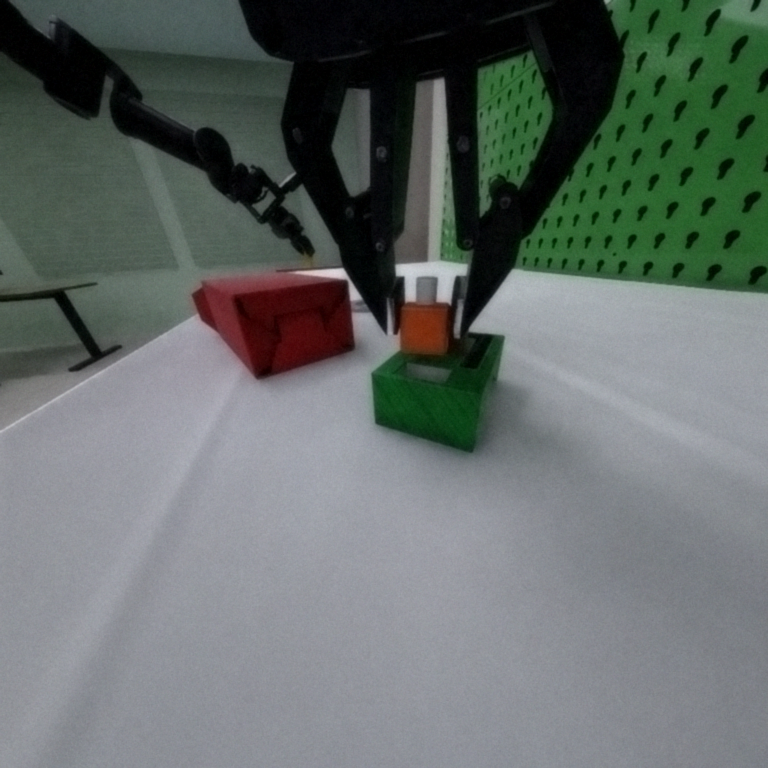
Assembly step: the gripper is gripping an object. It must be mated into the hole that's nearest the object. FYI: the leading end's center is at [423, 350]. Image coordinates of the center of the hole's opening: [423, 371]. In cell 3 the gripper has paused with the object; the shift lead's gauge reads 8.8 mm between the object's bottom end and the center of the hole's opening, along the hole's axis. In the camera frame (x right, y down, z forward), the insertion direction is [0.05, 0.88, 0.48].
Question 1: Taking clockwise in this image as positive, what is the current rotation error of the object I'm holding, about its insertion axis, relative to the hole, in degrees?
-13.5°
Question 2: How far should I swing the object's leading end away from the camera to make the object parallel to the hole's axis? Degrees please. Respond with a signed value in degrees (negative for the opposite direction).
0.7
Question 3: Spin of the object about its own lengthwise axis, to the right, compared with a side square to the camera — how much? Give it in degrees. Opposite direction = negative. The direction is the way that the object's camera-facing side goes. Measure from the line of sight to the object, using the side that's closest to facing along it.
-6.3
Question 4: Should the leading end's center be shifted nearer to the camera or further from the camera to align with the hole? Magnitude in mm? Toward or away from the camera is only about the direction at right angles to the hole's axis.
Nearer, 7.4 mm
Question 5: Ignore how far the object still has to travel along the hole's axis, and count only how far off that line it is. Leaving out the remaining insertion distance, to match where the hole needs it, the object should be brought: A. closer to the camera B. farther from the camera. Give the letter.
A
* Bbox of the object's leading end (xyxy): [400, 344, 446, 356]
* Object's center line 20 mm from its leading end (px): [425, 312]
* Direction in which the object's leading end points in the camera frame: [0.03, 0.88, 0.47]
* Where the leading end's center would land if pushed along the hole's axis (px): [423, 365]
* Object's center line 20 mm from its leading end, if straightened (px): [424, 312]
